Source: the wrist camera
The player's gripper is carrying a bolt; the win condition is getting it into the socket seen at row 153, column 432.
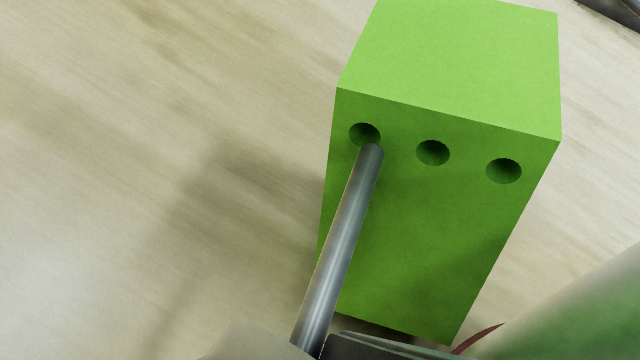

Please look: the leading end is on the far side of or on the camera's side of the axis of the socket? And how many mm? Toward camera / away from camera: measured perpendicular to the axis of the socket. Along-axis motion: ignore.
1.5 mm to the far side
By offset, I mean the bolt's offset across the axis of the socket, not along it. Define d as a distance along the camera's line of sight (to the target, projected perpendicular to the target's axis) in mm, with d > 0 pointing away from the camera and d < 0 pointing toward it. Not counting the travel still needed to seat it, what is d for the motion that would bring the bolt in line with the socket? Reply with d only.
-1.5
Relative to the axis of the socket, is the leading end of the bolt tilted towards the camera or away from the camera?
Towards
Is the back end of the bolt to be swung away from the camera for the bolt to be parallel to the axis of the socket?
No
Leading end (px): (373, 148)
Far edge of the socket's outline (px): (428, 165)
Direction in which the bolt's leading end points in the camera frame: [0.30, -0.71, 0.64]
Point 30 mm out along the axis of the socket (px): (398, 305)
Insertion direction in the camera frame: [0.29, -0.67, 0.68]
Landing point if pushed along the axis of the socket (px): (374, 144)
